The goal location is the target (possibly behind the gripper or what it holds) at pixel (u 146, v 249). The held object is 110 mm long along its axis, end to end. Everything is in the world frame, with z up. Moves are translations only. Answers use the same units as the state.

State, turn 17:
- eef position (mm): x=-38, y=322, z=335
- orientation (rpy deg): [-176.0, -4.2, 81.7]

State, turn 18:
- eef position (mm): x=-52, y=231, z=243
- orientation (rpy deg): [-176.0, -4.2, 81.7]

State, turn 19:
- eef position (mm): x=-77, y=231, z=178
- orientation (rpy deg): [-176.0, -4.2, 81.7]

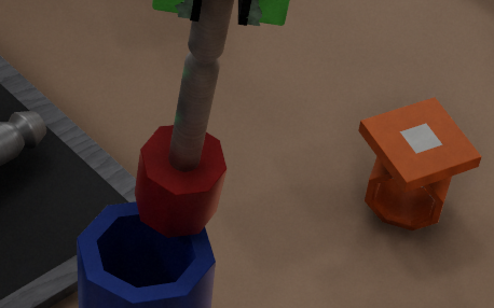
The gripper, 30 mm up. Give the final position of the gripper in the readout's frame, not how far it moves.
x=-77, y=231, z=208
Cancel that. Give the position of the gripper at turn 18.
x=-52, y=231, z=243
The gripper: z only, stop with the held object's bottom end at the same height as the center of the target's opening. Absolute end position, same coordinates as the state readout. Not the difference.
x=-77, y=231, z=173
